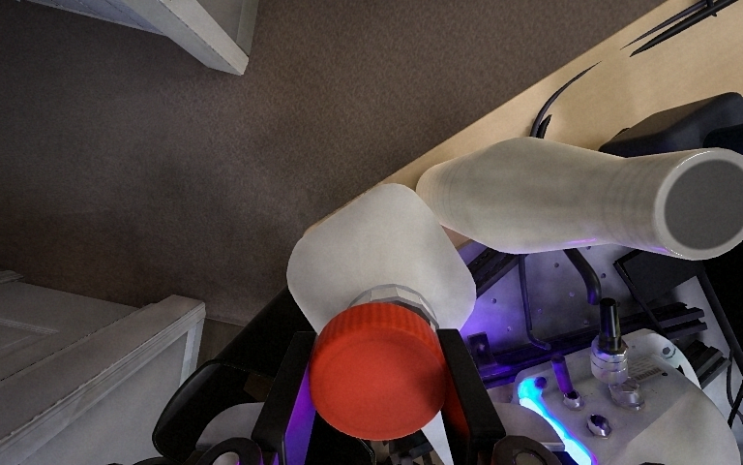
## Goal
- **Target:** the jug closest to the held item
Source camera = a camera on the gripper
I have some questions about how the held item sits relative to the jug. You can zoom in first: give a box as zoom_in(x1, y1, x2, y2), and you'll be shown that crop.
zoom_in(280, 220, 500, 440)
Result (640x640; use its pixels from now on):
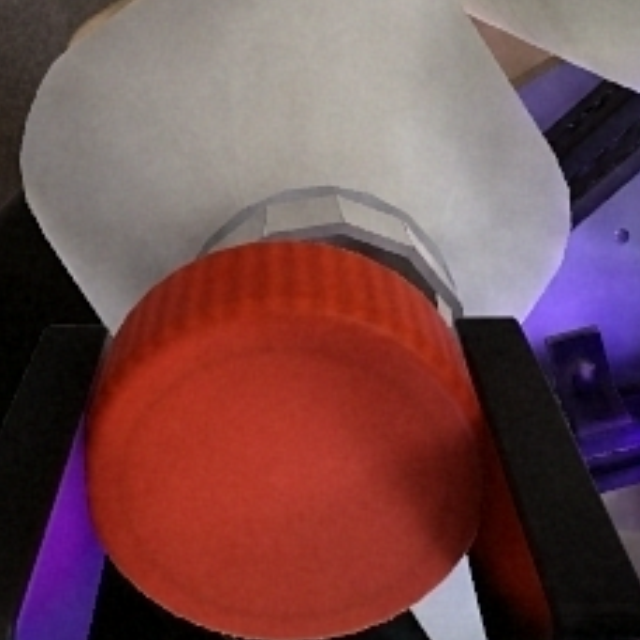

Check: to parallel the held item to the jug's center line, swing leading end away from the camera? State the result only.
yes

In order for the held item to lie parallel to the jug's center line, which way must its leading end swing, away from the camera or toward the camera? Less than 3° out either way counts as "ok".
away

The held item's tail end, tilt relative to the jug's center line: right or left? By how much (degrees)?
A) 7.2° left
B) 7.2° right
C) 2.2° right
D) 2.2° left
D

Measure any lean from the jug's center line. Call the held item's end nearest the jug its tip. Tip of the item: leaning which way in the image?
Right

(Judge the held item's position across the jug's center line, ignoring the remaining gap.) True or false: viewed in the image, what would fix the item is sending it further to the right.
True

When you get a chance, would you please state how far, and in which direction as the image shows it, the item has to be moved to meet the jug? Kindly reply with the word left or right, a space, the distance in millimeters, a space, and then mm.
right 5 mm

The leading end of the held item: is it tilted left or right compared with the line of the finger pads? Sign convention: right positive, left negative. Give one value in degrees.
0.0
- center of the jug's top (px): [326, 364]
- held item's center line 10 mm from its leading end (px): [284, 466]
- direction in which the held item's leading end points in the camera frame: [0.01, -0.27, 0.96]
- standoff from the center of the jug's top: 0.6 cm
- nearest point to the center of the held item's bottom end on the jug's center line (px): [331, 392]
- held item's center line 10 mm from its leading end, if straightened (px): [287, 454]
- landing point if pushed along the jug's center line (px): [282, 368]
